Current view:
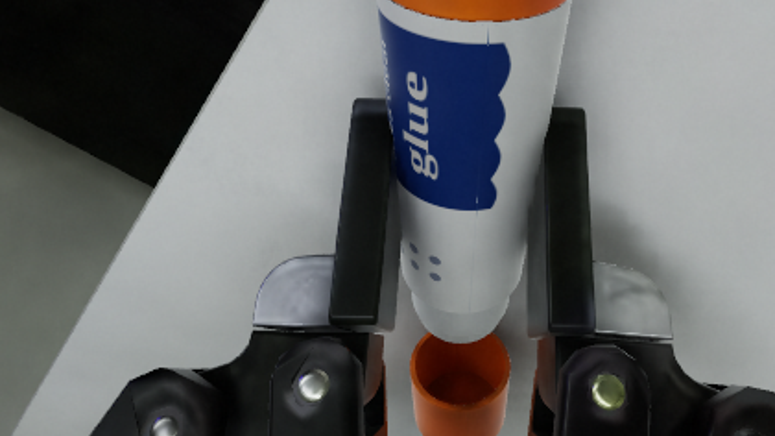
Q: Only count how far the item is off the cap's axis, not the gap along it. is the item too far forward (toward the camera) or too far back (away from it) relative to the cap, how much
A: too far back, 2.8 mm
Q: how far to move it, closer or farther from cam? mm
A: closer, 2.8 mm
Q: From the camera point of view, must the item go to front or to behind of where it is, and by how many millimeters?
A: To front, 2.8 mm
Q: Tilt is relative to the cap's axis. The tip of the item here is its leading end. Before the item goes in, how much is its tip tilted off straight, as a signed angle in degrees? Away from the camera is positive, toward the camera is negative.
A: +7°
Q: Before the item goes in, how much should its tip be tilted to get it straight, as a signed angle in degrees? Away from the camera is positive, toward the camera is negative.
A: -7°
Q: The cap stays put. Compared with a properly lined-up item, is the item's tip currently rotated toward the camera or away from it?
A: The tip is rotated 7° away from the camera.
